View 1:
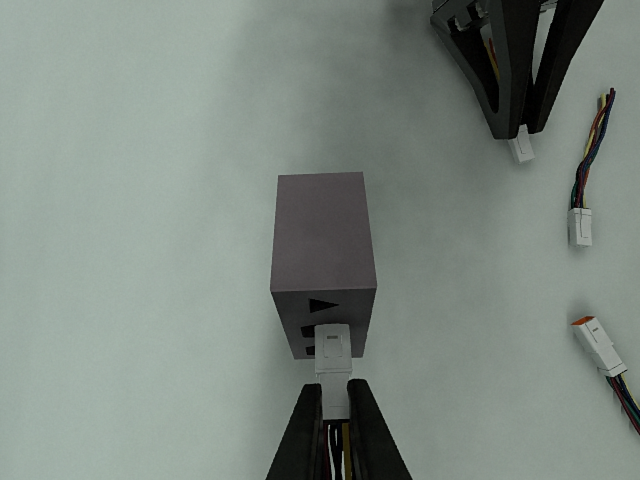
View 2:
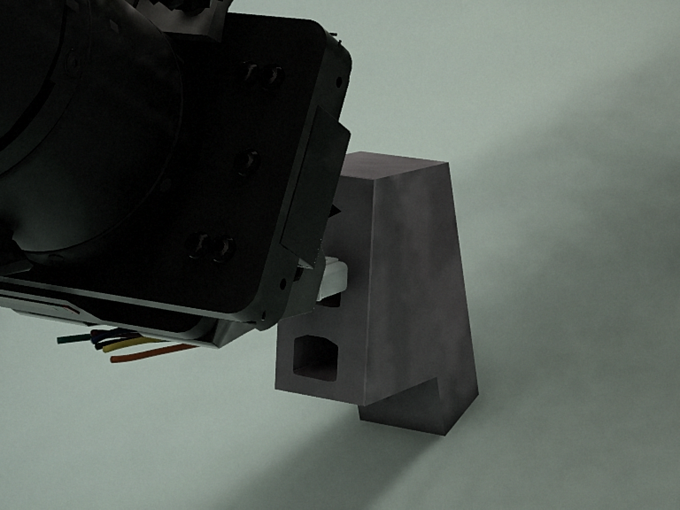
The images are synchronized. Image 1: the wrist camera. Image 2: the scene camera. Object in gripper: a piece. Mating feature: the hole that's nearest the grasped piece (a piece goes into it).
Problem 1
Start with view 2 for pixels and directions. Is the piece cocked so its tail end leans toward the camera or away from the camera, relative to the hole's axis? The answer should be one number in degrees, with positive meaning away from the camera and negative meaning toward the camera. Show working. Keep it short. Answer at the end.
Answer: If it were straight, the piece would be seen about 31° from end-on
It's seen about 31° from end-on
Its tail end leans 31 - 31 = 0°
=> 0
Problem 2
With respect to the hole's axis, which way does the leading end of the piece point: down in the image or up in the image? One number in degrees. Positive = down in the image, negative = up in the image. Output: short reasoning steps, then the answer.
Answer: Leading end at (329, 272)
50 mm back along its center line: (228, 307)
If it were straight, that would be at (226, 303)
The difference has a component of 4.3 px down in the image
At about 4.13 px/mm, that's 4.3 / 4.13 = 1.0 mm
Its tail end leans asin(1.0 / 50) = 1° that way, so its leading end points up in the image
=> -1
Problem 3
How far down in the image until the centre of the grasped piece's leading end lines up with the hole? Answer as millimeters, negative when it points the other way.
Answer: 1.9
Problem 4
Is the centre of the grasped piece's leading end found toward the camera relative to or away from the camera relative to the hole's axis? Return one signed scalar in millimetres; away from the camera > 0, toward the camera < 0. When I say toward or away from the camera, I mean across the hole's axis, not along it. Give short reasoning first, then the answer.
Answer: View 2: leading end at (329, 272), hole at (318, 283)
View 1: leading end at (331, 328), hole at (322, 331)
Let g be the gap along the axis, d the offset away from view 2's camera, and s the offset downward in view 2
s ≈ -1.9 mm
In view 2 it looks -3.4 mm out along the axis: 0.52 g + 0.85 d = -3.4
In view 1 it looks -0.9 mm out along the axis: 0.94 g + 0.14 d + 0.32 s = -0.9
Solving: g = 0.3 mm, d = -4.2 mm
=> -4.2
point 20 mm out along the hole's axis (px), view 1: (323, 397)
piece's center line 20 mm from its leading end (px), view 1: (335, 396)
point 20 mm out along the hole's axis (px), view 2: (279, 295)
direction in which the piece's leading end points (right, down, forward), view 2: [0.49, -0.16, 0.86]
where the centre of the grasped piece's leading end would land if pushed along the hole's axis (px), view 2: (330, 272)
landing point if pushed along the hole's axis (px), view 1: (331, 327)
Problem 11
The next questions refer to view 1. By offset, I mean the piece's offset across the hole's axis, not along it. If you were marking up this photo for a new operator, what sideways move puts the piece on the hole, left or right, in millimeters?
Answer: Left, 3.2 mm
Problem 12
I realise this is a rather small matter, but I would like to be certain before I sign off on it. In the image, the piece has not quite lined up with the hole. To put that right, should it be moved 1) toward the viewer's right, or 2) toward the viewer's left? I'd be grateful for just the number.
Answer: 2
